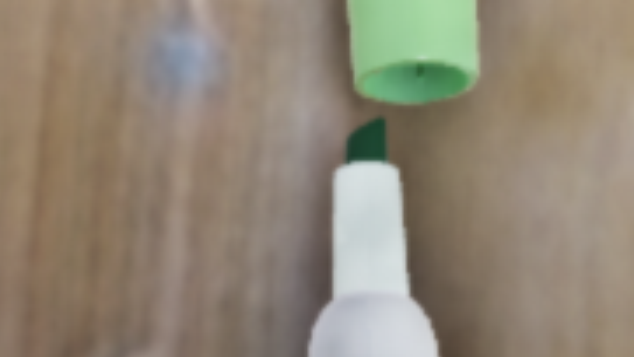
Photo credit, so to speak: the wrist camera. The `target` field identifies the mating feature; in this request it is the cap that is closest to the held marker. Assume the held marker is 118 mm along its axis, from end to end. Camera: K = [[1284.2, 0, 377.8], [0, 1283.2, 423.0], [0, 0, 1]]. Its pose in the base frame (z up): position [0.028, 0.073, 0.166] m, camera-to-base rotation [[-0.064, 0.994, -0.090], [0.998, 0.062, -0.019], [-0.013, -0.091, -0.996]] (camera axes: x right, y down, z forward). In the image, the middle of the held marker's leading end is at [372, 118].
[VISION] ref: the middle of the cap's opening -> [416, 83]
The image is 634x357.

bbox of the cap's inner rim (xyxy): [363, 62, 469, 101]
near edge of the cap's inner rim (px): [416, 63]
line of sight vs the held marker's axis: 71°
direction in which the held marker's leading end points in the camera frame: [-0.03, -0.99, 0.10]
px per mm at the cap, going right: 8.0
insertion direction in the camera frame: [-0.05, -0.99, 0.10]
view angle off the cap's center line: 70°
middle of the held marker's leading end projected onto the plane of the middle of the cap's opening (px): [370, 83]
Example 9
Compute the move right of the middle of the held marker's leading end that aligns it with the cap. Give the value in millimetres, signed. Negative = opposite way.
5.7
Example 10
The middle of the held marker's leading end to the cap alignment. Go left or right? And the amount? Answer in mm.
5.7 mm right
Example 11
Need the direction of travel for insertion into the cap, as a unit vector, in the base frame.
[-0.99, -0.11, 0.00]
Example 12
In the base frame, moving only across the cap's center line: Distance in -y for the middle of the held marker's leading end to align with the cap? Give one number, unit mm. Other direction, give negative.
-5.7
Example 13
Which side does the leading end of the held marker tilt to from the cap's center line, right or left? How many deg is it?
1° right
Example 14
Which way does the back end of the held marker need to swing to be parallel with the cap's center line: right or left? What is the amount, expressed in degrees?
1° right
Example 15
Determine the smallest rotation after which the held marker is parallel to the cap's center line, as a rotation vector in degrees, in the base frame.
[0, 0, 1]
